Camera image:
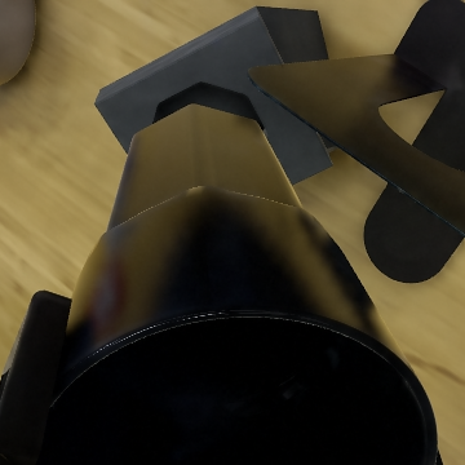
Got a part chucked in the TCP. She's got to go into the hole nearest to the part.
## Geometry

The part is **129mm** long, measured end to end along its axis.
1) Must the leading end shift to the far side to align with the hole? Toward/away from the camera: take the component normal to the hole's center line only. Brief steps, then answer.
Leading end at (202, 180), hole at (207, 140)
Gap along the axis ≈ 104.6 mm
Pushed straight in, it lands at (203, 85)
Its miss has a component of 54.7 px to the near side
Scale that way ≈ 2.0 px/mm
Offset = 54.7 / 2.0 = 27.4 mm
Answer: Yes

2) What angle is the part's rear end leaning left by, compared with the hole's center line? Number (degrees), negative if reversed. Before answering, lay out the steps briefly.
Leading end at (202, 180)
50 mm back along its center line: (210, 256)
If it were straight, that would be at (200, 256)
The difference has a component of 9.3 px right
At about 3.59 px/mm, that's 9.3 / 3.59 = 2.6 mm
Its rear end leans asin(2.6 / 50) = 3° that way, so its leading end points left
Answer: -3

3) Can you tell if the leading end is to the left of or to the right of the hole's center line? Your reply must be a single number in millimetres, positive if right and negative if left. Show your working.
Leading end at (202, 180), hole at (207, 140)
Gap along the axis ≈ 104.6 mm
Pushed straight in, it lands at (203, 85)
Its miss has a component of 4.2 px left
Scale that way ≈ 2.1 px/mm
Offset = 4.2 / 2.1 = 2.0 mm
Answer: -2.0

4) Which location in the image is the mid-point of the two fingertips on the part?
(229, 358)

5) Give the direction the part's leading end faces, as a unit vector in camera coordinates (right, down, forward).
[-0.11, -0.49, 0.86]

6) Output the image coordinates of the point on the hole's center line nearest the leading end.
(207, 249)
